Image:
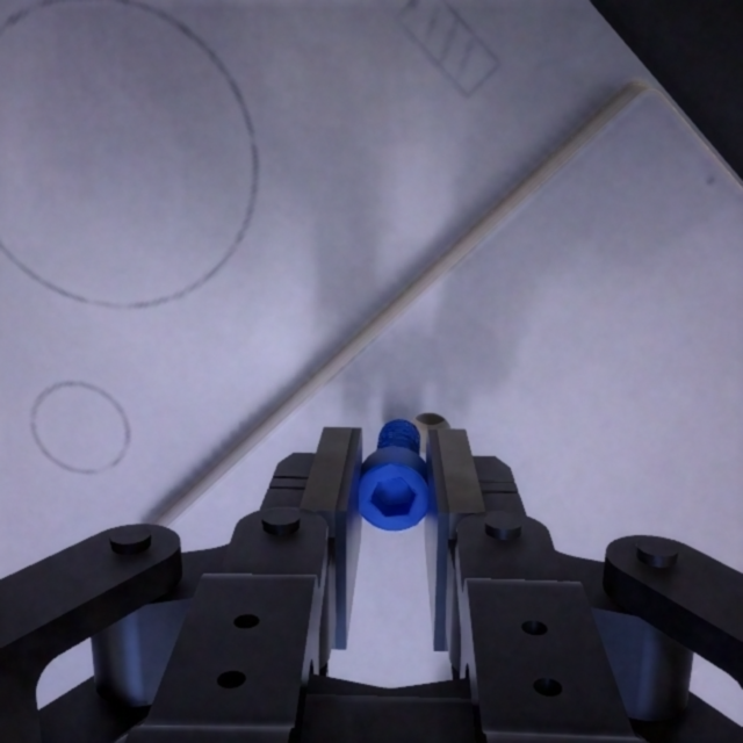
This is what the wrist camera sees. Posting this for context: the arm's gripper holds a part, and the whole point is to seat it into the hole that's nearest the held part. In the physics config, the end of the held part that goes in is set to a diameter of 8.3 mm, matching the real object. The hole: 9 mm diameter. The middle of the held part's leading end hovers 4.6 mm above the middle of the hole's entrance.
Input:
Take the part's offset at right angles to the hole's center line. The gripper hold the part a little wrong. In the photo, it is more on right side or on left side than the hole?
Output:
Left side
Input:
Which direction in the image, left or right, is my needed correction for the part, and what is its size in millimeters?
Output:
Right, 6 mm
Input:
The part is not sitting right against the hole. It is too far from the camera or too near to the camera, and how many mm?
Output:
Too near to the camera, by 1 mm.
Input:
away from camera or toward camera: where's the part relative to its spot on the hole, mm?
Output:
toward camera, 1 mm
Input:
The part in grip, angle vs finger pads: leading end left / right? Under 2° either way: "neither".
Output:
right
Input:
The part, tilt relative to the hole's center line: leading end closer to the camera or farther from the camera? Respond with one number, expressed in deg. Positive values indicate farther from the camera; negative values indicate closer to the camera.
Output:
+4
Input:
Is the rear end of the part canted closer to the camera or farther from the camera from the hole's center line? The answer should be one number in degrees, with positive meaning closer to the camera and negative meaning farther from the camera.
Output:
+4
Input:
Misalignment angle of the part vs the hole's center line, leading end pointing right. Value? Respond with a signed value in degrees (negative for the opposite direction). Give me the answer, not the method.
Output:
0
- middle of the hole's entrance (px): (429, 433)
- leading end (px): (399, 437)
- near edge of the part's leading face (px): (401, 418)
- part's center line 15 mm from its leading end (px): (395, 467)
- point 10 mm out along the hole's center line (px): (428, 455)
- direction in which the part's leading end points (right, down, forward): [0.08, -0.29, 0.95]
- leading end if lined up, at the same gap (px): (428, 443)
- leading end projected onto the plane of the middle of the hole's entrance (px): (400, 428)
